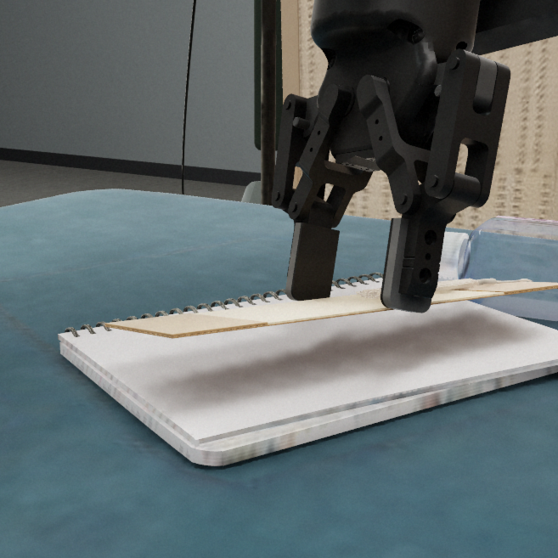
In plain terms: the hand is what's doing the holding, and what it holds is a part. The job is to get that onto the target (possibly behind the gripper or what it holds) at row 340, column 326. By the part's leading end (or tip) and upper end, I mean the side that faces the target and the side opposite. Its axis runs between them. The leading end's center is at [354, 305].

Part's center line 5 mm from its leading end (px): [353, 294]
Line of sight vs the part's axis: 84.5 degrees
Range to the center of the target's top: 46.6 cm
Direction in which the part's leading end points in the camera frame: [0.07, 1.00, 0.07]
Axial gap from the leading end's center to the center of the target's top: 23 mm
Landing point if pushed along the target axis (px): [352, 353]
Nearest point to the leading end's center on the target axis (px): [326, 294]

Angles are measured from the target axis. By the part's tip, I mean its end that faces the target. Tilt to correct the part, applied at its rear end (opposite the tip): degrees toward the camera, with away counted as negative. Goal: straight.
11.4°

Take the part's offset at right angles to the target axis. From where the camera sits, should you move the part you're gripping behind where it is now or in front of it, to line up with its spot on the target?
Behind

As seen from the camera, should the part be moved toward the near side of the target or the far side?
far

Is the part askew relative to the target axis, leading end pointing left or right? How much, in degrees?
4.7 degrees right

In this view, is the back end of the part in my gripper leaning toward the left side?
Yes

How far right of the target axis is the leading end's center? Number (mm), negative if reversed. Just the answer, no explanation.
13

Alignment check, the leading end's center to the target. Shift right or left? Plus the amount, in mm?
13 mm left
